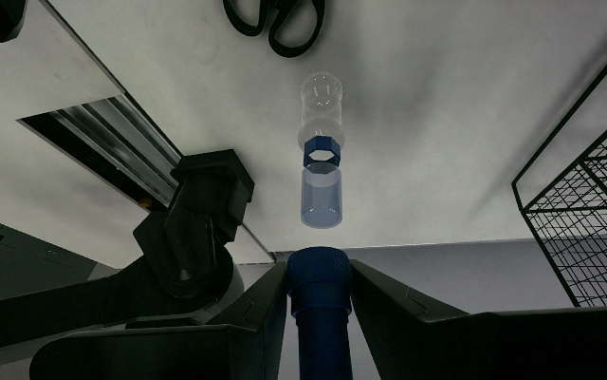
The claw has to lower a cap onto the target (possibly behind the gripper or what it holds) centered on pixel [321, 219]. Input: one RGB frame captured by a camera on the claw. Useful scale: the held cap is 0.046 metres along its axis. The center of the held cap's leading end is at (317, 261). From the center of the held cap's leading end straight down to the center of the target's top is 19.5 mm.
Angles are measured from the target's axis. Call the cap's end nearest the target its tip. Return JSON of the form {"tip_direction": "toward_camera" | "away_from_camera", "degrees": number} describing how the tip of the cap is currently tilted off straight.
{"tip_direction": "away_from_camera", "degrees": 5}
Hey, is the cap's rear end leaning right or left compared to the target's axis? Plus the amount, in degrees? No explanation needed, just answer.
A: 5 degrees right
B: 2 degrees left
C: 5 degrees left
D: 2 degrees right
A
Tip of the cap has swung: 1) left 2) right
1
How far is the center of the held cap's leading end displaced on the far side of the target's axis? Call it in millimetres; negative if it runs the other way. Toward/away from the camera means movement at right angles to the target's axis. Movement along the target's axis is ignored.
3.2
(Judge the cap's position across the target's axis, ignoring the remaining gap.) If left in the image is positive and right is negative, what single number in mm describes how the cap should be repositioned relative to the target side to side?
-1.7 mm
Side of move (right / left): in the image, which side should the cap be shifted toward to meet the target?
Right
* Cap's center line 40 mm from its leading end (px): (325, 373)
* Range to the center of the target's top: 11.6 cm
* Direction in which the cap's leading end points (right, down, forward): [-0.03, -0.74, 0.67]
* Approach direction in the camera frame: [0.05, -0.80, 0.60]
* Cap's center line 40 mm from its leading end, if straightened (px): (316, 374)
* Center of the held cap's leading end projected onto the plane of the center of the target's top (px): (318, 223)
